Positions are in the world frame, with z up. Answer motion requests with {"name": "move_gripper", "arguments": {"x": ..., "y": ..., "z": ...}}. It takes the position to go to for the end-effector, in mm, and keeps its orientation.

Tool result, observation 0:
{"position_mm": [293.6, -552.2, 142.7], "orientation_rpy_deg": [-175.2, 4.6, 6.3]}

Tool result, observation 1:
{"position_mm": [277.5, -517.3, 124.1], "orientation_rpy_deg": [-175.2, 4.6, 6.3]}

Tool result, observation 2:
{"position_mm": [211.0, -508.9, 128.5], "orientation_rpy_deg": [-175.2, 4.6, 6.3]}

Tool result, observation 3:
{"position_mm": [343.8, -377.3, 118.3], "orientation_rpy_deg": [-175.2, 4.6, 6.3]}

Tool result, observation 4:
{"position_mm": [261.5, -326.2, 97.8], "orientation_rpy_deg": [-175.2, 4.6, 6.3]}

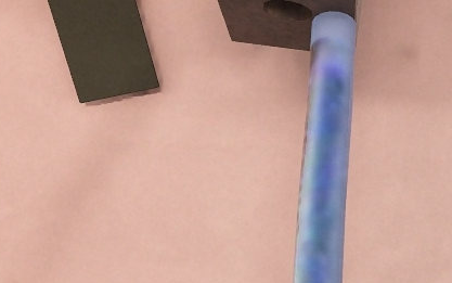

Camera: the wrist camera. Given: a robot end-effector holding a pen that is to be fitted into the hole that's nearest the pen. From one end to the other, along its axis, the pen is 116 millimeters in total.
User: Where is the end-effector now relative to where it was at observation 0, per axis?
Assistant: [-32.1, 226.0, -44.9]
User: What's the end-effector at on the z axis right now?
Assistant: 97.8 mm
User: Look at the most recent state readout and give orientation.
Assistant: [-175.2, 4.6, 6.3]
